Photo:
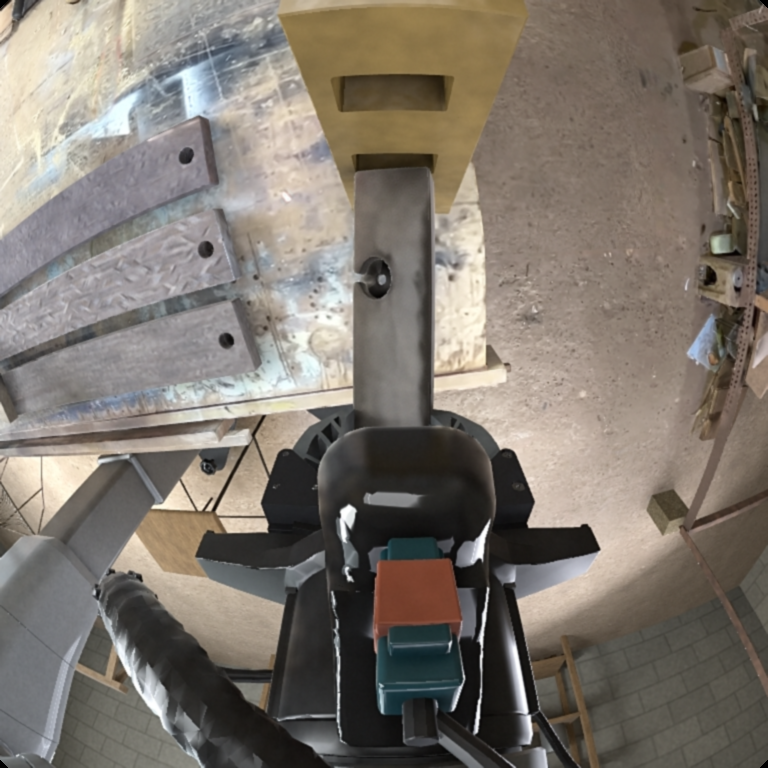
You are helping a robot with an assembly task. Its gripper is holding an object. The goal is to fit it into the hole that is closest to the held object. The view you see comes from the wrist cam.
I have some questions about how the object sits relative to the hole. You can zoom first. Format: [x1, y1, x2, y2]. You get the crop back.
[210, 150, 540, 480]
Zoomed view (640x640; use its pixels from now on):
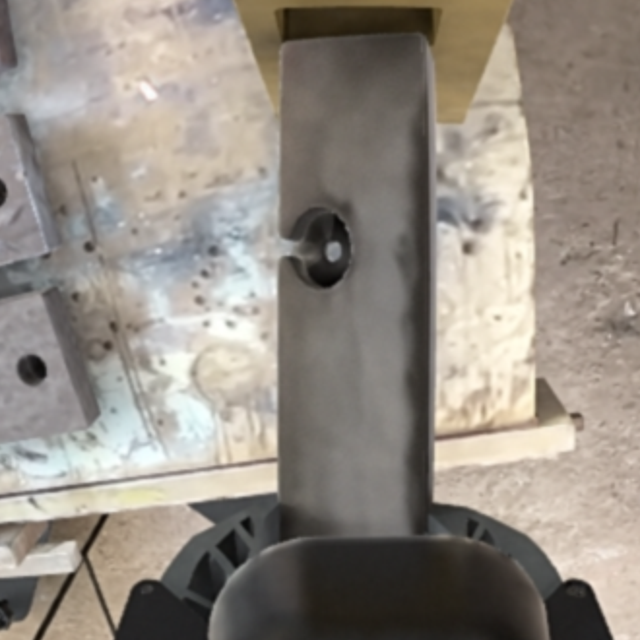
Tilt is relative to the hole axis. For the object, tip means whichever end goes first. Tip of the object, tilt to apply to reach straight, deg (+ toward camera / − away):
-4°
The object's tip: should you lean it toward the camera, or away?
away
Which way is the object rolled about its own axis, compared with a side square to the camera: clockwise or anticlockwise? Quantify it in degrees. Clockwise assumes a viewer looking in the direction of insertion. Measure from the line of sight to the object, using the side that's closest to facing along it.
12 deg anticlockwise
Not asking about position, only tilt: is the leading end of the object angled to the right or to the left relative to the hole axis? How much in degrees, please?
0 deg
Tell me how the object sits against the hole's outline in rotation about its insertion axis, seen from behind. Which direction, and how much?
Counterclockwise, 12 degrees
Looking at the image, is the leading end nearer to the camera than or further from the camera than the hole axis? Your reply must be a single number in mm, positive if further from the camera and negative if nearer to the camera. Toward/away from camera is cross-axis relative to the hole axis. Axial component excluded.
9.7
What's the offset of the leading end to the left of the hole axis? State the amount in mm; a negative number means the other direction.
0.2
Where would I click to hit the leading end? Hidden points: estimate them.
(357, 45)
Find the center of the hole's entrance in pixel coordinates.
(358, 26)
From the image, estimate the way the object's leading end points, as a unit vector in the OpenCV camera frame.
[0.00, -0.98, -0.18]
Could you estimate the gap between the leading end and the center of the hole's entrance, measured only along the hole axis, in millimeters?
1.3
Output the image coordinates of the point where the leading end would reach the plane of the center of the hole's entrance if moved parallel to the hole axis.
(357, 41)
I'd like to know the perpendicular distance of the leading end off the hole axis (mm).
9.7
